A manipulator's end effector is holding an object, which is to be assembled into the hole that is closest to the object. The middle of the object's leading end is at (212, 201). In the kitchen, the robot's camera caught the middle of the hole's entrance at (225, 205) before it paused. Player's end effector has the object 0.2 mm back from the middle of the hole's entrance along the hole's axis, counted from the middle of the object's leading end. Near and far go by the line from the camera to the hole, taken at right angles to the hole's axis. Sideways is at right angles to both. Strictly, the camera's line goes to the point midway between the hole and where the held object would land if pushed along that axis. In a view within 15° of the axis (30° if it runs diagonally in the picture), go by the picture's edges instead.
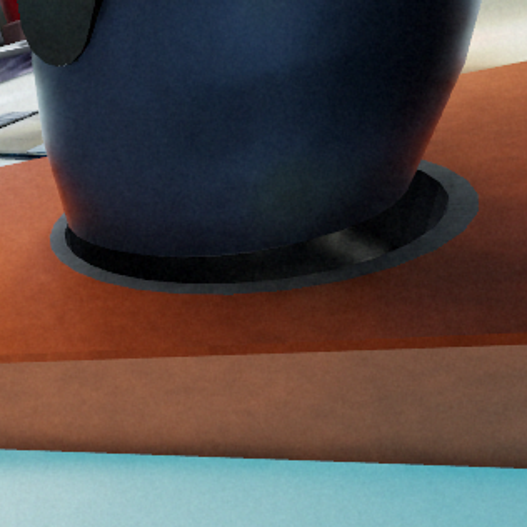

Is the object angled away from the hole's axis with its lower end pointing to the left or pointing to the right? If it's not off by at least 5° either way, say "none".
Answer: none

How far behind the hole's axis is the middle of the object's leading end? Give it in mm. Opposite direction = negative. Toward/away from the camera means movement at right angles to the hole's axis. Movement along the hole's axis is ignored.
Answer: 1.7

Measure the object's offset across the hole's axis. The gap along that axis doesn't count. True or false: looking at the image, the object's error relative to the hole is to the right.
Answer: False

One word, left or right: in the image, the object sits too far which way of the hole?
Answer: left
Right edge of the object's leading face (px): (400, 182)
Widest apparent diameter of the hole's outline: 386 px
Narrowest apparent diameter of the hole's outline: 126 px
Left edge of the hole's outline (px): (68, 221)
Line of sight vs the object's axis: 70°
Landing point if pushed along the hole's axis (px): (212, 202)
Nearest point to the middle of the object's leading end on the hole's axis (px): (225, 204)
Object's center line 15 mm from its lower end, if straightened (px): (216, 81)
